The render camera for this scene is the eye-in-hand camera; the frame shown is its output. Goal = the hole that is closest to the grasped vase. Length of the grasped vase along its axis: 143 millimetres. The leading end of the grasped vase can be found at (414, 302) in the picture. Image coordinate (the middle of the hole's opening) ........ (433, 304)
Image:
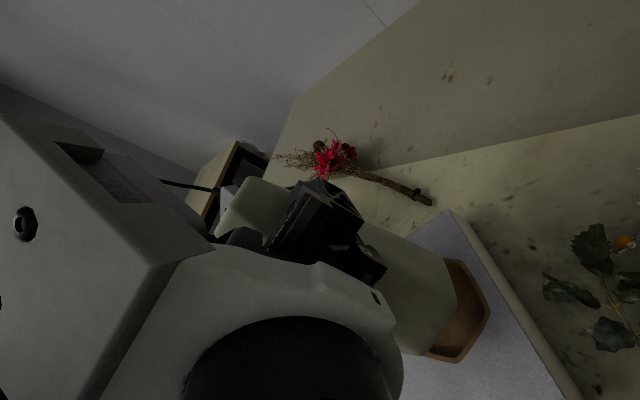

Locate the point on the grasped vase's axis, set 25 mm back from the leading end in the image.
(387, 287)
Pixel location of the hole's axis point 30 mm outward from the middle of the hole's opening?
(411, 295)
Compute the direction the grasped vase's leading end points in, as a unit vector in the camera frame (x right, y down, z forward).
[0.84, 0.50, 0.22]
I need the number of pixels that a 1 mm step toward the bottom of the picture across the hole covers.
1.3
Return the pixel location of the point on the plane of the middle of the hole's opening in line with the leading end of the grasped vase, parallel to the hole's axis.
(441, 312)
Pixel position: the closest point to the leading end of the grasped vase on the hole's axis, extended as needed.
(406, 293)
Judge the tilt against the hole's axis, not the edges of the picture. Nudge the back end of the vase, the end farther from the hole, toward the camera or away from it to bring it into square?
Toward the camera
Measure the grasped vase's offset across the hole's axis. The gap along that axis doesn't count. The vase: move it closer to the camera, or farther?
Farther
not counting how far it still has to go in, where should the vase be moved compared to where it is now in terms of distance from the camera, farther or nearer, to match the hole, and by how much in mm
farther, 8.4 mm
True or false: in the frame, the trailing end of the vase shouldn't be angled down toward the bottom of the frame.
False
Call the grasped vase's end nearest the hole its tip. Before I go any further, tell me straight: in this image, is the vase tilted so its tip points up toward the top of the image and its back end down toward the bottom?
No
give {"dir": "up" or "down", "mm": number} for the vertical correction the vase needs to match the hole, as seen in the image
{"dir": "up", "mm": 3.5}
